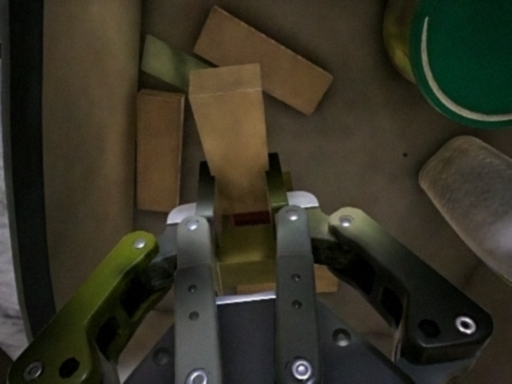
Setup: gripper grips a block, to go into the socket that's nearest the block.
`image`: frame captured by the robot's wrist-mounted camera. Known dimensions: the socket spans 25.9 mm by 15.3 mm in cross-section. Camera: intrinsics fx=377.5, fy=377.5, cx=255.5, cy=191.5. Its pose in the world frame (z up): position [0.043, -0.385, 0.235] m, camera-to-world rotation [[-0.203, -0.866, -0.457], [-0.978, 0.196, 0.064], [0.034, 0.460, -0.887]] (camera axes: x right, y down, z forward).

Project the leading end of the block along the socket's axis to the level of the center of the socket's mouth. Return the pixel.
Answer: (247,202)

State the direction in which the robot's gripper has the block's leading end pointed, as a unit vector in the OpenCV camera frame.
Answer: [0.08, 0.58, 0.81]

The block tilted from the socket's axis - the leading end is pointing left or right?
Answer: Right

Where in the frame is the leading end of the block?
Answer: (246,200)

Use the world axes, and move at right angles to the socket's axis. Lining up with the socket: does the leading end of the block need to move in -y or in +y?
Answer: -y

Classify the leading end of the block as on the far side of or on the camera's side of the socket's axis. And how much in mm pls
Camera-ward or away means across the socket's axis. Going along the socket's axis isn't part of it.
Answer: 5.2 mm to the far side

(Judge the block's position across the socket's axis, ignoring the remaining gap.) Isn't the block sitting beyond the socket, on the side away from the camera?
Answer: Yes

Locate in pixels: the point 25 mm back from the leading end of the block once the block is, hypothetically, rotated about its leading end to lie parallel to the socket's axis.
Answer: (243,175)

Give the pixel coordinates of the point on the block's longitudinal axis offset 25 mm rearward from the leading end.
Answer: (241,170)

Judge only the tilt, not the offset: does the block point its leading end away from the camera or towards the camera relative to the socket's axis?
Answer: Towards

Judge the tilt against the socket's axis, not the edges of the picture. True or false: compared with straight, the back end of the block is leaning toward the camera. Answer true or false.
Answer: false

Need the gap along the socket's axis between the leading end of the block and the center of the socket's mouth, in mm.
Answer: 1.9

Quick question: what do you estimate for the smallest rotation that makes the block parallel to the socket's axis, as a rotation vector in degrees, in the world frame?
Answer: [0, -7, -2]

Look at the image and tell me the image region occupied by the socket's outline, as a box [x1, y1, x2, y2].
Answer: [229, 195, 282, 226]

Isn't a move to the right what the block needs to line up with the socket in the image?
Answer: Yes

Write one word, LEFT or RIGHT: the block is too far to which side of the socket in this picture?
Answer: LEFT

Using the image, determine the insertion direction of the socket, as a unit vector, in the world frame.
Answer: [-0.83, 0.11, -0.55]

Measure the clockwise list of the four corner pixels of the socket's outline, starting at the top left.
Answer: (229,199), (279,195), (282,222), (230,226)

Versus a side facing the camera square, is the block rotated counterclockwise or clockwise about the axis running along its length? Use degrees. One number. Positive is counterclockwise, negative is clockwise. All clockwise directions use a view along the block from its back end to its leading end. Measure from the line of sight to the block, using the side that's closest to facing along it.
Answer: -6

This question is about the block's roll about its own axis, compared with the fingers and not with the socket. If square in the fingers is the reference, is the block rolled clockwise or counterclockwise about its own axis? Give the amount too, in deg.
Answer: 1 deg clockwise

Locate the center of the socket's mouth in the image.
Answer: (255,210)
